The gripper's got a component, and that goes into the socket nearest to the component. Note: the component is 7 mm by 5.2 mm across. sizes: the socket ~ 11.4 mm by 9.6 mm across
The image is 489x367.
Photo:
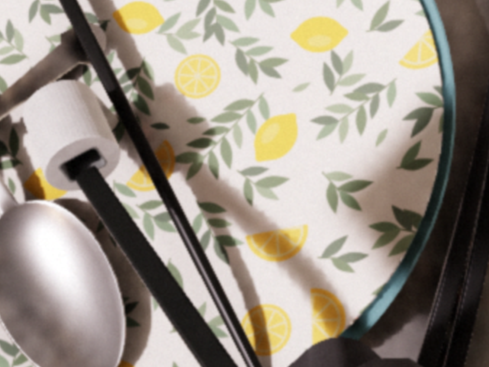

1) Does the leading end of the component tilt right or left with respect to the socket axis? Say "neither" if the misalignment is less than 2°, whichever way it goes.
left
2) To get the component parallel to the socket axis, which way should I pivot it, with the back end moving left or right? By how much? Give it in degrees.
left, 9°
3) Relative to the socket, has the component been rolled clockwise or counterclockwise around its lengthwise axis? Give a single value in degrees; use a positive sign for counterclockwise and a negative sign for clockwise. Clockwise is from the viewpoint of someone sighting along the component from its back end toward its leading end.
-7
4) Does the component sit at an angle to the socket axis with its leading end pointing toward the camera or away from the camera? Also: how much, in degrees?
away, 1°
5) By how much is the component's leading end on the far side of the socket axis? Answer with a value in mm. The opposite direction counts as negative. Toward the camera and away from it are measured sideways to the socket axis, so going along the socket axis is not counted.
0.7
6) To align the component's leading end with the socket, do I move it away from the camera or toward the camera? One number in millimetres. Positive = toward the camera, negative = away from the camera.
0.7
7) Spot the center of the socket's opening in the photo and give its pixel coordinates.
[83, 164]
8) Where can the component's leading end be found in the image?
[86, 174]
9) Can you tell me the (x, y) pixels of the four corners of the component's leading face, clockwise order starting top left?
[73, 176], [94, 163], [98, 173], [78, 185]
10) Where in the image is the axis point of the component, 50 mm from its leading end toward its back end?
[175, 305]
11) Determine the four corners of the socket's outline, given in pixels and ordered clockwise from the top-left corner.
[59, 165], [94, 147], [106, 164], [72, 182]
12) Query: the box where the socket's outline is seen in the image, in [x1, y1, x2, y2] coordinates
[59, 147, 106, 182]
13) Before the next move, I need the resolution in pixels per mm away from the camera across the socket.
2.1
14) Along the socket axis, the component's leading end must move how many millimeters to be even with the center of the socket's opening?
3.1 mm
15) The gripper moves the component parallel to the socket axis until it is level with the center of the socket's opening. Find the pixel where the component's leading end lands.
[82, 166]
